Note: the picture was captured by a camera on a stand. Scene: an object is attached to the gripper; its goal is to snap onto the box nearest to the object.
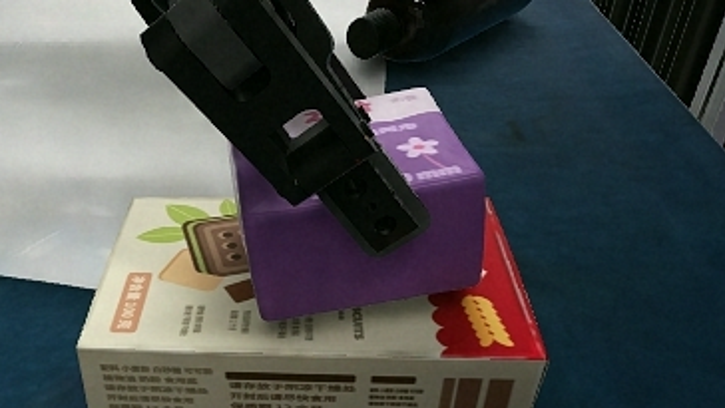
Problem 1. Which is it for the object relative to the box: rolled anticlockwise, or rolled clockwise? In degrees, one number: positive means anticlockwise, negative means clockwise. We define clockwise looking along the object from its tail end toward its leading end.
8.9
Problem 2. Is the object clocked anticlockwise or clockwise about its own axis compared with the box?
Anticlockwise
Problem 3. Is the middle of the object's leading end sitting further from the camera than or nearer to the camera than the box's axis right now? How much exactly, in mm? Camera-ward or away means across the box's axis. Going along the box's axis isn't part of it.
2.5 mm further
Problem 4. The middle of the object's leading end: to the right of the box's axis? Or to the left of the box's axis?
Right
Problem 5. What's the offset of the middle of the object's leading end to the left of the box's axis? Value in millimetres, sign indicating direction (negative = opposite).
-15.4
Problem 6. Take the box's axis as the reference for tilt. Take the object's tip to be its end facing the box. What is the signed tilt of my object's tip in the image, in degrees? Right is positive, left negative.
7.2°
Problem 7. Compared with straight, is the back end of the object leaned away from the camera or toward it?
Toward the camera
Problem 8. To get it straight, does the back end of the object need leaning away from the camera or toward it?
Away from the camera
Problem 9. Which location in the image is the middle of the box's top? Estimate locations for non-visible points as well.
(304, 264)
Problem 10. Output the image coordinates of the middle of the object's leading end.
(347, 248)
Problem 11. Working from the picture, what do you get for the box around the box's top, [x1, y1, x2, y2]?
[70, 194, 552, 364]
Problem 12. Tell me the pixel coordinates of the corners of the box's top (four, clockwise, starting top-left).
(131, 194), (491, 196), (552, 364), (70, 348)
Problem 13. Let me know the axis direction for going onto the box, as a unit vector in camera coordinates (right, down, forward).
[0.06, 0.79, 0.60]
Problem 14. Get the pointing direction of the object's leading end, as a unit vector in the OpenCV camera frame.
[0.19, 0.77, 0.61]
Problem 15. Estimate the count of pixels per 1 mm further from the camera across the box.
1.6
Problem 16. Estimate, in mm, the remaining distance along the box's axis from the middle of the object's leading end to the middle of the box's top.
6.1 mm
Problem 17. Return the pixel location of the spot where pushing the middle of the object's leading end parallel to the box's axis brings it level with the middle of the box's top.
(346, 261)
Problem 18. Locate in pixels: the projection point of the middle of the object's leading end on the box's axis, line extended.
(304, 250)
